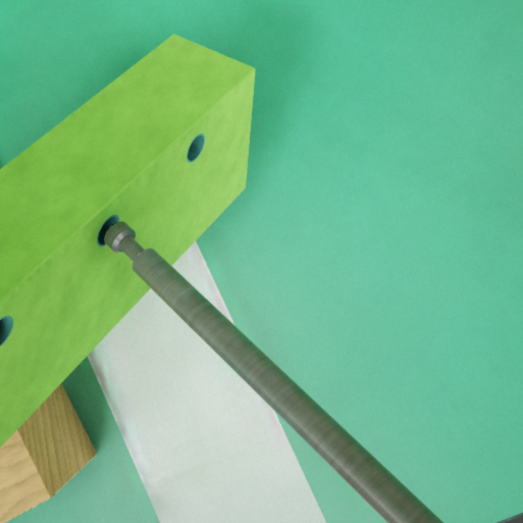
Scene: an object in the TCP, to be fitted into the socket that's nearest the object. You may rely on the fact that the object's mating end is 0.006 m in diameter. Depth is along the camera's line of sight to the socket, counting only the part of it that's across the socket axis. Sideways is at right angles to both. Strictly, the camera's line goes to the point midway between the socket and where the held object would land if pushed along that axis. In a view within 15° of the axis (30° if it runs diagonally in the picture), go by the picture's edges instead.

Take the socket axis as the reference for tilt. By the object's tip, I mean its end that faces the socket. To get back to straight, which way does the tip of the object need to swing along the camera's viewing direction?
Toward the camera

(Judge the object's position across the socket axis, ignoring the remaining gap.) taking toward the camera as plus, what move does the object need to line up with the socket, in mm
-1.7 mm

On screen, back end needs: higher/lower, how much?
Higher, 12°

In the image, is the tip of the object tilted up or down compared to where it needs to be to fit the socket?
up

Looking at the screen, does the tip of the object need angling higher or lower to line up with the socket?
Lower
